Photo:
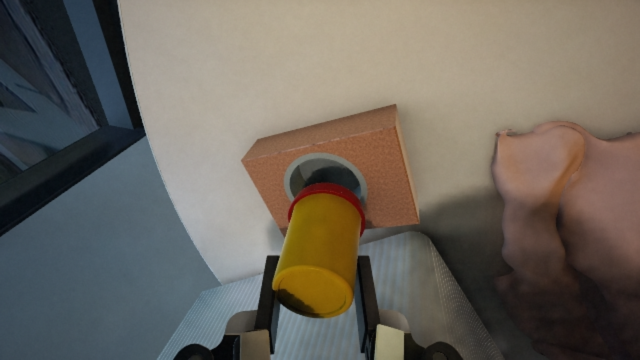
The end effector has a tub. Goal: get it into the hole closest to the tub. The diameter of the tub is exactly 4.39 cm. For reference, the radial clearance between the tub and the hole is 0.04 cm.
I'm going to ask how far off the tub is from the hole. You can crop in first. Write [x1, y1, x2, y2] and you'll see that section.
[220, 120, 460, 360]
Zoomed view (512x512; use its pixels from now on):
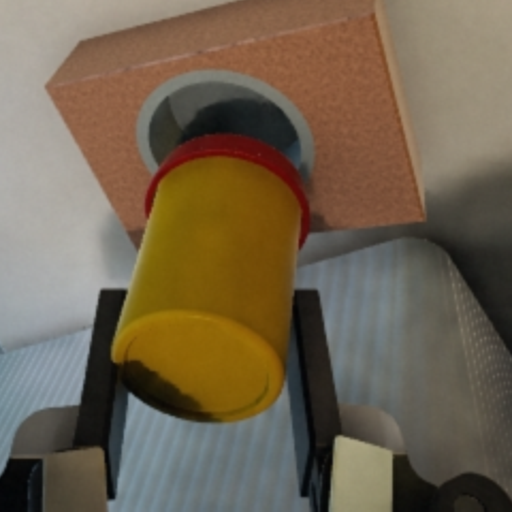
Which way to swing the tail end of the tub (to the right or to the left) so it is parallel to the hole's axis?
Left
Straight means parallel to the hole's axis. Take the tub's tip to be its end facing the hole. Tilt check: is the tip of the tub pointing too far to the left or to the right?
left
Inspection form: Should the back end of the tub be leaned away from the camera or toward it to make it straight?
The back end should be leaned 3° away from the camera.
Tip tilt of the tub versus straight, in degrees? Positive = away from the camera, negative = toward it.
+3°
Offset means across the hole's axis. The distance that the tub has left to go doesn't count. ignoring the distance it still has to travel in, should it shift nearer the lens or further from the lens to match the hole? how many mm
nearer the lens, 4.4 mm
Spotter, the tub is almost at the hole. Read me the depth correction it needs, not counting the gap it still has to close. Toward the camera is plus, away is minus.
+4.4 mm
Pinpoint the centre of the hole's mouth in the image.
(223, 148)
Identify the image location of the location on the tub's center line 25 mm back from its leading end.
(217, 260)
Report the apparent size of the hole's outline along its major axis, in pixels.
156
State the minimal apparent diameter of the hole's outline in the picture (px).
120
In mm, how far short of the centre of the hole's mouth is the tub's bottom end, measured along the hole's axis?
13.2 mm
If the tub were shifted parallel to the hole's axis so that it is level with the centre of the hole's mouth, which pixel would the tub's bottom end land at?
(238, 165)
